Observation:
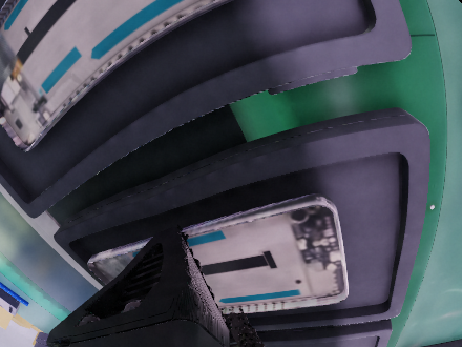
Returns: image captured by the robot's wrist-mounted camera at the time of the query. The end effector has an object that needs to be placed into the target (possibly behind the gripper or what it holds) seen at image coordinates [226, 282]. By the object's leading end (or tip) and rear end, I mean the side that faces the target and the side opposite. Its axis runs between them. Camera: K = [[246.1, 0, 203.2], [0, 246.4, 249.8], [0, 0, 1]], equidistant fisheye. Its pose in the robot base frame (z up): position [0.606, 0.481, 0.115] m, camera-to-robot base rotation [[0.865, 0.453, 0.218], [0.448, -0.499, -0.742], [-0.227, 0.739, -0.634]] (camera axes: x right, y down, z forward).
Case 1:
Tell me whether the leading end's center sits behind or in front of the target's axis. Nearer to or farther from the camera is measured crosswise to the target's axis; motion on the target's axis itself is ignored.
in front
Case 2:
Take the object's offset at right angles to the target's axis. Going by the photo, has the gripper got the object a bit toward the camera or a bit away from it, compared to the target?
A bit toward the camera, 13.7 mm.
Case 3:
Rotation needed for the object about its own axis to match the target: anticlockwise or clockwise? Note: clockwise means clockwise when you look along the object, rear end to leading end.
clockwise
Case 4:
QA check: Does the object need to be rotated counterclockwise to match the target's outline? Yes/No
No
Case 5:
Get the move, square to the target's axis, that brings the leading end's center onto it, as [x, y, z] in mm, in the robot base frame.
[19.7, -6.8, 0.0]
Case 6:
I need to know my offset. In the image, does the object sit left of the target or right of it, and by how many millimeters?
Left of it, 15.8 mm
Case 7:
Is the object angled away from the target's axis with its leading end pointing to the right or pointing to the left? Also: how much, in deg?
right, 1 deg
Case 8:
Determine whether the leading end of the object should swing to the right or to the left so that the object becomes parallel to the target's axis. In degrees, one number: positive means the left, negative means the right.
1
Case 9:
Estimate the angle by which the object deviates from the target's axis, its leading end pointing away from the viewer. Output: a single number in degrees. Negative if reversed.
1
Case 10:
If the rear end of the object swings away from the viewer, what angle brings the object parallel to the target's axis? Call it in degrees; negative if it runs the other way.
1
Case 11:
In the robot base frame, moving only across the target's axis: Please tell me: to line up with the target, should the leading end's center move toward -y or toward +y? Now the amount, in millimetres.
-y, 6.8 mm
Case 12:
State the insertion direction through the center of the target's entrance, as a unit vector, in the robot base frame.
[0.00, 0.00, -1.00]
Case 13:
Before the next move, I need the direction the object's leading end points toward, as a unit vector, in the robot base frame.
[0.01, -0.01, -1.00]
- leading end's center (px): (204, 273)
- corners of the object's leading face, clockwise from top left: (87, 255), (331, 187), (347, 290), (147, 310)
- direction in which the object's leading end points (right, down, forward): [0.23, -0.73, 0.65]
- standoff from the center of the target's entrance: 6.9 mm
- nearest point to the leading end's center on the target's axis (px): (225, 290)
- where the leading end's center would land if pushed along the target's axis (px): (206, 265)
